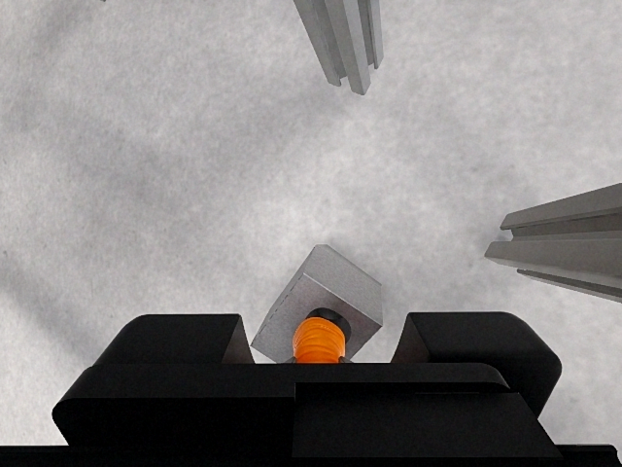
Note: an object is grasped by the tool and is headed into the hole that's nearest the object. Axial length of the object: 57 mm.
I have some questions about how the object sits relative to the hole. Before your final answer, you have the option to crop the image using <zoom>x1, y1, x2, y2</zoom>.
<zoom>250, 260, 370, 380</zoom>
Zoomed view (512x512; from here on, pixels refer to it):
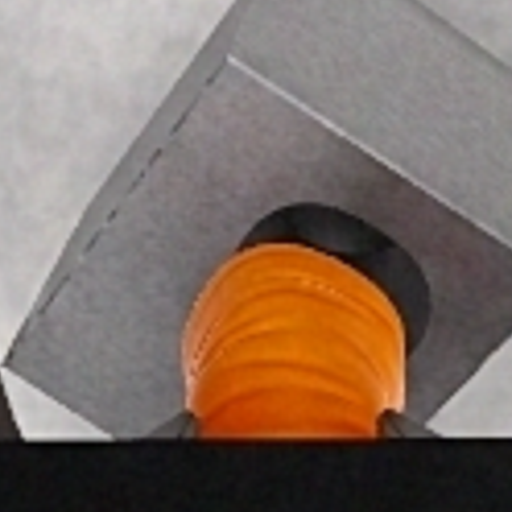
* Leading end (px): (289,340)
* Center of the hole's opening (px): (321,297)
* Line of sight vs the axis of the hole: 39°
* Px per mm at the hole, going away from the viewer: 5.3
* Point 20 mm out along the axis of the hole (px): (300,389)
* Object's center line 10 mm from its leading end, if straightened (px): (276,390)

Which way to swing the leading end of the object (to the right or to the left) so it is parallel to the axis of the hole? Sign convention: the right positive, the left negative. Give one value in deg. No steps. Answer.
8

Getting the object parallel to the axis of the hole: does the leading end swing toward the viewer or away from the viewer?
Toward

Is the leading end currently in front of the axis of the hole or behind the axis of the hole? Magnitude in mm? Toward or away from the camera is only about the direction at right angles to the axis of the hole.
3.4 mm in front
